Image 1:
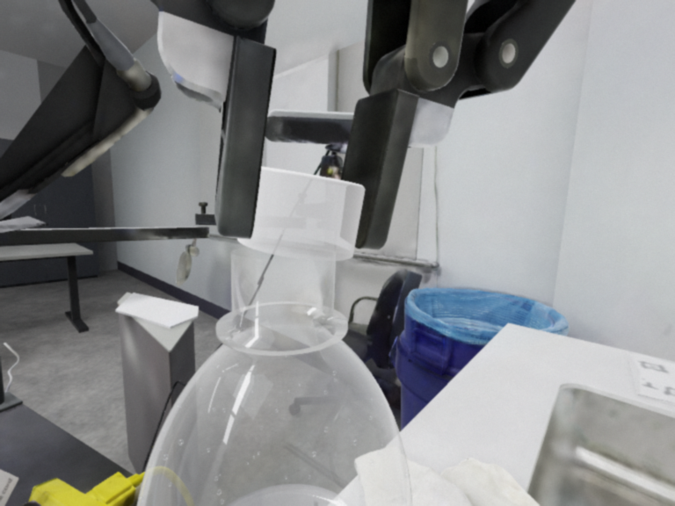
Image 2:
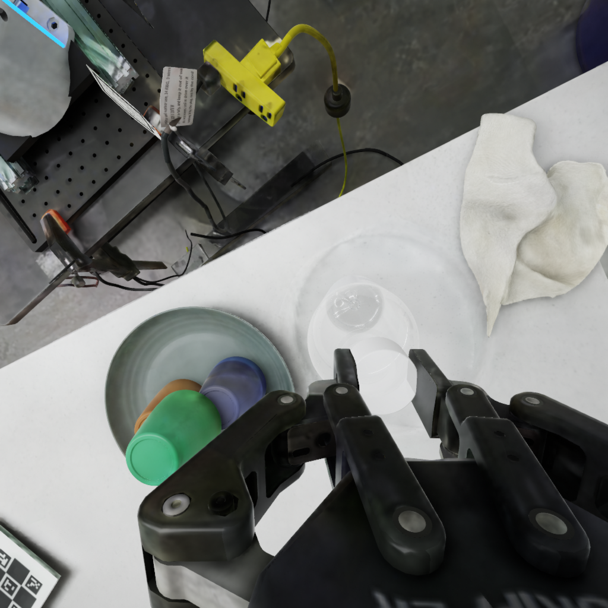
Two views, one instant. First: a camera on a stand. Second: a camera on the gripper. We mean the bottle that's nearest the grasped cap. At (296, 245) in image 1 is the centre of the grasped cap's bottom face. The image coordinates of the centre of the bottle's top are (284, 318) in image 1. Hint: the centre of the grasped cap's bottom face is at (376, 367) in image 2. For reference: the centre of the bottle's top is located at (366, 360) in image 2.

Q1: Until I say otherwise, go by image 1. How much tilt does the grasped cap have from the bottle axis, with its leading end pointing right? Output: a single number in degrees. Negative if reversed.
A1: -7

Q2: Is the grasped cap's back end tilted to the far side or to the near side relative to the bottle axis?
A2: Near side

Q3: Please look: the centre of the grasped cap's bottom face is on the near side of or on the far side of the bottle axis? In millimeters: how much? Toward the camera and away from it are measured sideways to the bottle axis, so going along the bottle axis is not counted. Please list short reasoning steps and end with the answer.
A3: Image 1: leading end at (296, 245), bottle at (284, 318)
Image 2: leading end at (376, 367), bottle at (366, 360)
Let g be the gap along the axis, d the offset away from image 1's camera, and s the offset to the right in image 1
s ≈ 3.1 mm
In image 1 it looks 18.5 mm out along the axis: 0.94 g + 0.34 d - 0.01 s = 18.5
In image 2 it looks 4.0 mm out along the axis: 0.26 g - 0.86 d + 0.44 s = 4.0
Solving: g = 18.8 mm, d = 2.6 mm
Final answer: 2.6 mm to the far side

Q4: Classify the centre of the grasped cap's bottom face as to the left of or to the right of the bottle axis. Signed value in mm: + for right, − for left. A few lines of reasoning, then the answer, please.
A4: Leading end at (296, 245), bottle at (284, 318)
Gap along the axis ≈ 18.8 mm
Pushed straight on, it lands at (296, 315)
Its miss has a component of 11.7 px right
Scale that way ≈ 3.84 px/mm
Offset = 11.7 / 3.84 = 3.0 mm
Final answer: +3.0
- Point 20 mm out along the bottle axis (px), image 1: (284, 241)
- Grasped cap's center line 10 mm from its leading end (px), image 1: (302, 207)
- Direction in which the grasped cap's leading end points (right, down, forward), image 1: [-0.17, 0.97, 0.19]
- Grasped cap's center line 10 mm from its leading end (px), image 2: (380, 375)
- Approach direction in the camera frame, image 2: [0.11, -0.11, 0.99]
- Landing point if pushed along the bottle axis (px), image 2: (373, 357)
